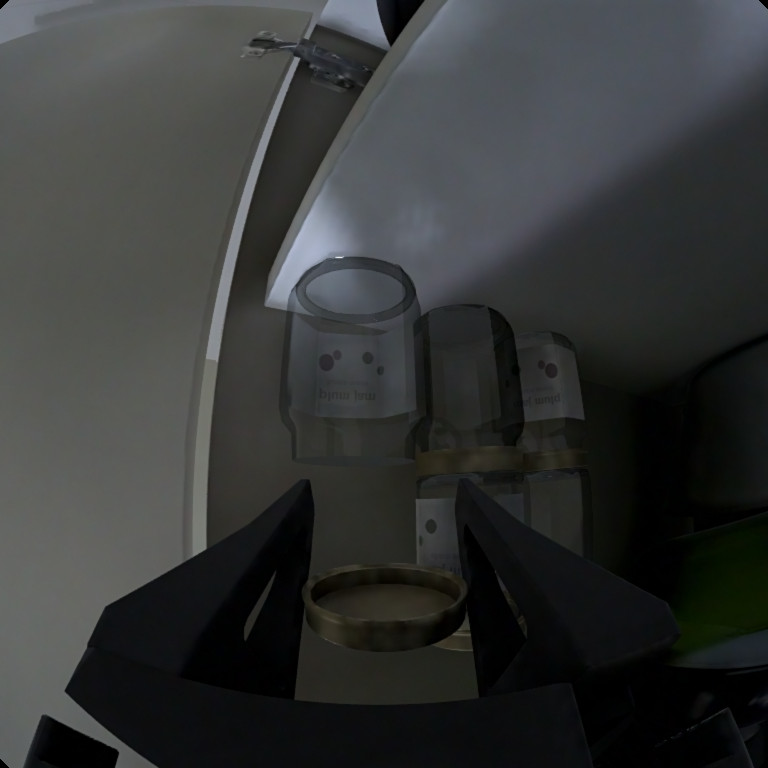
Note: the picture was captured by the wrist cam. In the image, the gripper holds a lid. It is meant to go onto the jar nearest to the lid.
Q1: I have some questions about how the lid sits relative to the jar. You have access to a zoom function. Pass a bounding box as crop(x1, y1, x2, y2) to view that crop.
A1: crop(220, 390, 550, 720)
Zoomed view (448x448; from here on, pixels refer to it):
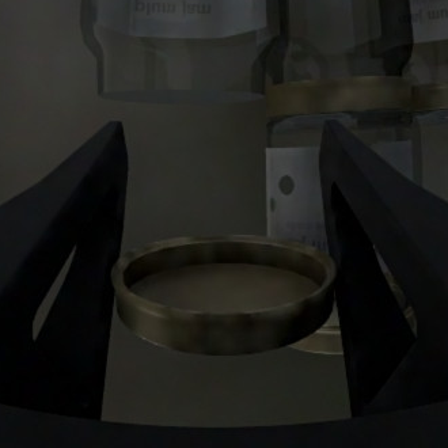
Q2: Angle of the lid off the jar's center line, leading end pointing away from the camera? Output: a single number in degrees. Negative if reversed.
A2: -7
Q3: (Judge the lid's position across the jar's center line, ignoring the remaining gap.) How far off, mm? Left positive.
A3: -9.6 mm
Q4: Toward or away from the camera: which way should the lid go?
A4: Away from the camera
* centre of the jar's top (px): [181, 98]
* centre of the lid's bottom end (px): [224, 266]
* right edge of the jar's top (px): [265, 97]
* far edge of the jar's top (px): [183, 104]
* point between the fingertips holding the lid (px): [223, 142]
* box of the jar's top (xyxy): [97, 89, 265, 104]
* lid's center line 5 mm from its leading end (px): [224, 286]
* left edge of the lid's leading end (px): [112, 264]
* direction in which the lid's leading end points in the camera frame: [-0.01, -0.98, 0.18]
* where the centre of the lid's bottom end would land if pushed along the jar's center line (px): [222, 92]
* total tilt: 7°
